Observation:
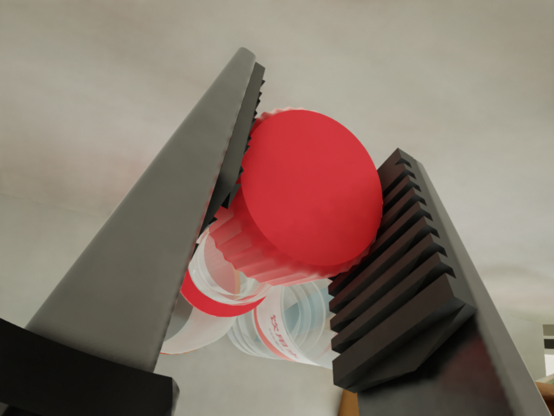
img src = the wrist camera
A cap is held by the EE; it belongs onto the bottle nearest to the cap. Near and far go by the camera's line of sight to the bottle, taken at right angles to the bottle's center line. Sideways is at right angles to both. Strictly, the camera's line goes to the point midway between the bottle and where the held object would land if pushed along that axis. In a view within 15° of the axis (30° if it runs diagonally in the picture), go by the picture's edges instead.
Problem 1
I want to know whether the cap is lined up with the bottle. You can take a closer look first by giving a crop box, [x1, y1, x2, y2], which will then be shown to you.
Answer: [70, 40, 350, 320]
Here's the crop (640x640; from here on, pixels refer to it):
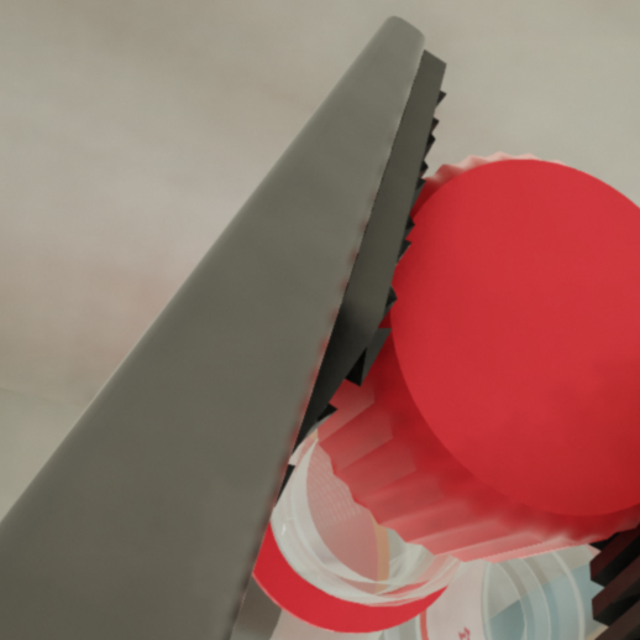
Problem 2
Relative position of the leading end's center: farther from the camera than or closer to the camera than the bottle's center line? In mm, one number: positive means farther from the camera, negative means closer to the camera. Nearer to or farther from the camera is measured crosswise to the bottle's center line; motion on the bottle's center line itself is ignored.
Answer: -2.8
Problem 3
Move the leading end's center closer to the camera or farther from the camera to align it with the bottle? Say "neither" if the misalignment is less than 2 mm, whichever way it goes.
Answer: farther
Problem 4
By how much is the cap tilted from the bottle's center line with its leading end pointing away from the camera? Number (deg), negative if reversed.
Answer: 0
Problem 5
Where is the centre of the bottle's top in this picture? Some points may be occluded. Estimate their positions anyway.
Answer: (399, 487)
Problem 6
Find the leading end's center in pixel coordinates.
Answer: (469, 388)
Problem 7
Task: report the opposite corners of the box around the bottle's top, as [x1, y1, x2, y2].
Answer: [292, 382, 495, 599]
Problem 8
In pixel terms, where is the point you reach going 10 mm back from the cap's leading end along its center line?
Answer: (523, 355)
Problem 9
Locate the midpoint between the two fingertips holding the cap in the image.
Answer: (534, 267)
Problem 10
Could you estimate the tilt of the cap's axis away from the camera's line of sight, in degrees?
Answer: 30
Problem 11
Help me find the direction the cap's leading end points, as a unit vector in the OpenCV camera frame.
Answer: [-0.43, 0.27, 0.86]
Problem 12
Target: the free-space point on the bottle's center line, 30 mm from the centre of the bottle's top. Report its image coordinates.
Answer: (521, 433)
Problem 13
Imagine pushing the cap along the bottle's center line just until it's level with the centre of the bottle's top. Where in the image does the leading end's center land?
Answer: (357, 454)
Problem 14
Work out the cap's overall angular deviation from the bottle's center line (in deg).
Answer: 1
